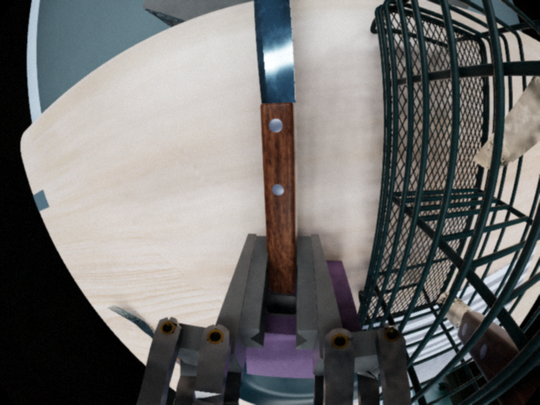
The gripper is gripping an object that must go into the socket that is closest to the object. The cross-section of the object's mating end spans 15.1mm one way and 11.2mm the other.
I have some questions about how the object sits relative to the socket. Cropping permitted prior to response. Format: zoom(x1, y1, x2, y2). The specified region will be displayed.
zoom(210, 200, 360, 350)
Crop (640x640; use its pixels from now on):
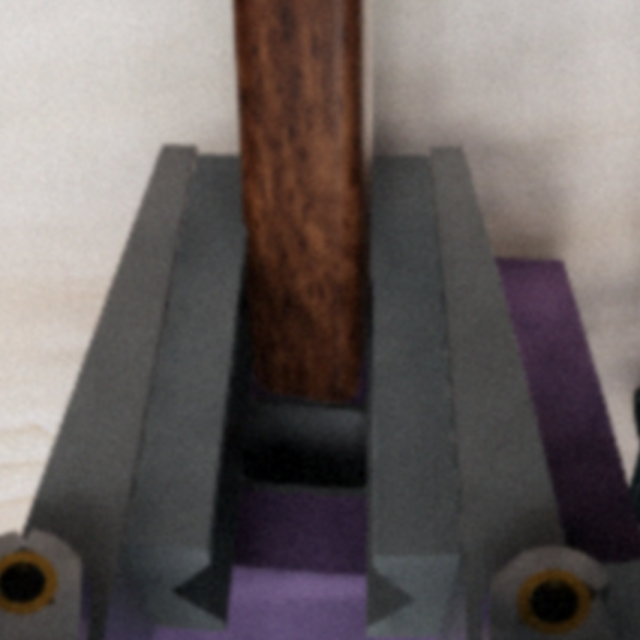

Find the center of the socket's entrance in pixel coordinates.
(309, 445)

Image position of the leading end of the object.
(310, 383)

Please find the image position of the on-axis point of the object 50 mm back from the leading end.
(304, 51)

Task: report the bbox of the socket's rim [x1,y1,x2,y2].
[233, 401, 379, 490]

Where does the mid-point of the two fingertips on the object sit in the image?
(313, 225)

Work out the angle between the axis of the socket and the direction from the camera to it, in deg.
42°

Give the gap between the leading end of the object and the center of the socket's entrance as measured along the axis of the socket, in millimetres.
1 mm

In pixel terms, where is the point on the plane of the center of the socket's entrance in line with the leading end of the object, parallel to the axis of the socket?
(309, 388)

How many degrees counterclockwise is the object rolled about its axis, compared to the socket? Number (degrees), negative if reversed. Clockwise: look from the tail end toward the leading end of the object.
-11

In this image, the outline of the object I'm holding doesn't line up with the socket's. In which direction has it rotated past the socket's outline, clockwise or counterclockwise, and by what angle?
Clockwise, 11°.

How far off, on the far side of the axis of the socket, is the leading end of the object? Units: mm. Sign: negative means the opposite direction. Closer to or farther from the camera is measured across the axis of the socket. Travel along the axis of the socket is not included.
11

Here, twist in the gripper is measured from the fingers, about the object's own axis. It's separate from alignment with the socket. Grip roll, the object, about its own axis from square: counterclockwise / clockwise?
Clockwise

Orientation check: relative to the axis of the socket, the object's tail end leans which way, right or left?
Left

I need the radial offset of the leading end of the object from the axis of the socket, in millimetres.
11 mm
